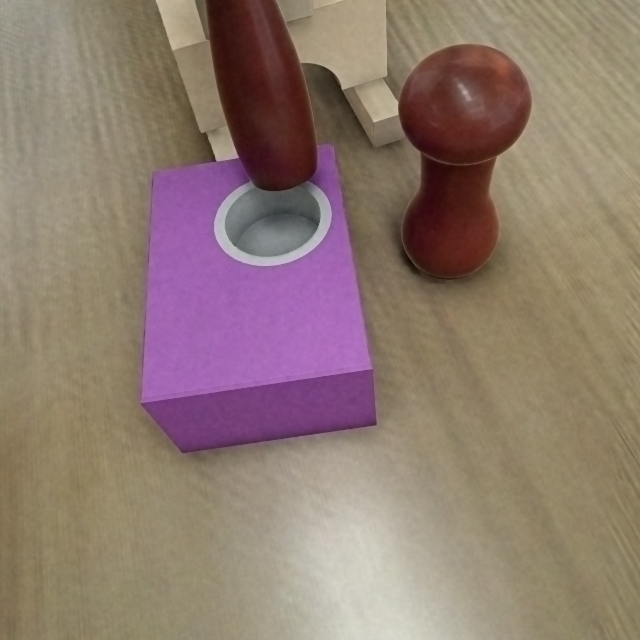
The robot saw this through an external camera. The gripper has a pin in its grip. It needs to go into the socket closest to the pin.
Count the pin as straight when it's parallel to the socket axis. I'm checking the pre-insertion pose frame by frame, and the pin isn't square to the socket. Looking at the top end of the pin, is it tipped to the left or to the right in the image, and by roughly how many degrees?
To the left, about 2°

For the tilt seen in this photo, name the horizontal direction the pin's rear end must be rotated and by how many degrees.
Right, 2°

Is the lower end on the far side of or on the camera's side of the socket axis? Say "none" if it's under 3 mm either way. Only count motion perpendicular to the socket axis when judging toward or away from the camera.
Far side

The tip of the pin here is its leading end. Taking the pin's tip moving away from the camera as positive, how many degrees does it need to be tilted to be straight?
11°

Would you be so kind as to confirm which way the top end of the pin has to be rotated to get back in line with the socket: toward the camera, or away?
Toward
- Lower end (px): (283, 171)
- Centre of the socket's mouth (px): (272, 218)
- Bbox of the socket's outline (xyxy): [224, 182, 320, 256]
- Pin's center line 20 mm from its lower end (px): (263, 92)
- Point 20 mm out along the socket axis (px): (255, 153)
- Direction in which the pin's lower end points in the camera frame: [0.18, 0.67, 0.72]
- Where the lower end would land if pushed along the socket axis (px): (286, 185)
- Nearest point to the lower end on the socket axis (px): (269, 205)
